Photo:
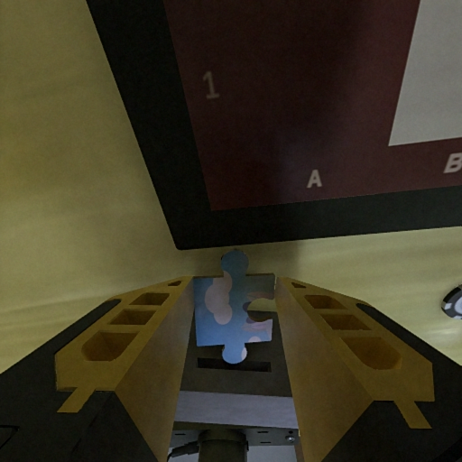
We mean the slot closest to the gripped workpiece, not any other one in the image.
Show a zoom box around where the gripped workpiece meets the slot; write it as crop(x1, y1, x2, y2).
crop(130, 240, 320, 430)
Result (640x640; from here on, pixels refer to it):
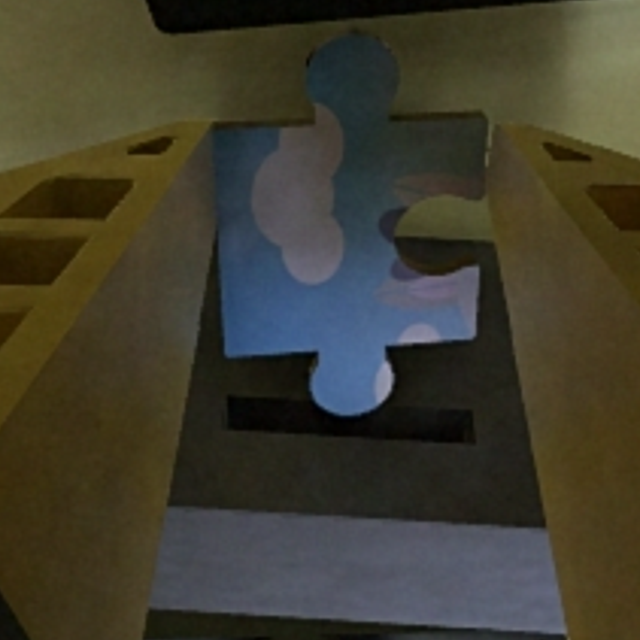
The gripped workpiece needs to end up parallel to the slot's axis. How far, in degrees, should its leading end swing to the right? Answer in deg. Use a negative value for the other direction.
-4
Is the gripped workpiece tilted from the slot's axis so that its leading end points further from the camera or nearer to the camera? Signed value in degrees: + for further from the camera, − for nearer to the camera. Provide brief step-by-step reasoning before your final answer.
Leading end at (351, 408)
50 mm back along its center line: (351, 153)
If it were straight, that would be at (371, 211)
The difference has a component of 62.1 px further from the camera
At about 5.34 px/mm, that's 62.1 / 5.34 = 11.6 mm
Its rear end leans asin(11.6 / 50) = 13° that way, so its leading end points nearer to the camera
So: -13
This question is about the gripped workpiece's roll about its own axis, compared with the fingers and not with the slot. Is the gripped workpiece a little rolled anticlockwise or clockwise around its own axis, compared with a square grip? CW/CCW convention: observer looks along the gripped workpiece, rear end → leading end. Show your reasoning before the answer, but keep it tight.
Across its leading end, its midline runs from (326, 410) to (375, 406)
Square in the fingers, that would run from (326, 407) to (375, 408)
So it's rolled about 5° anticlockwise
So: Anticlockwise
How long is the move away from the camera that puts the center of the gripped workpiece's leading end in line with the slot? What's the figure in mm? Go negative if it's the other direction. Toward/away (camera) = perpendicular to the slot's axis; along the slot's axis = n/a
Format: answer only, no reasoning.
0.4
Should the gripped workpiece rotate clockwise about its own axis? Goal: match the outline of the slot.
Yes
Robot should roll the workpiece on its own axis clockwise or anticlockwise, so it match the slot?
clockwise
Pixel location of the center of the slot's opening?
(348, 419)
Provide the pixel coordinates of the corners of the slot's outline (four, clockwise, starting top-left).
(226, 395), (471, 409), (476, 445), (220, 429)
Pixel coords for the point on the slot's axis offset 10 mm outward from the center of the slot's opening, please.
(351, 388)
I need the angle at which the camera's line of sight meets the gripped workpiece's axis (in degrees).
40°
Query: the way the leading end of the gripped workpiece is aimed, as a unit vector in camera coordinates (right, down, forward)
[0.00, 0.97, 0.26]
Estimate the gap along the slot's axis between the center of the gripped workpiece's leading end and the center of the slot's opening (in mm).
4.7 mm
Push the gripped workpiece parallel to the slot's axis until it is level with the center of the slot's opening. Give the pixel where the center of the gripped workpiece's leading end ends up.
(349, 422)
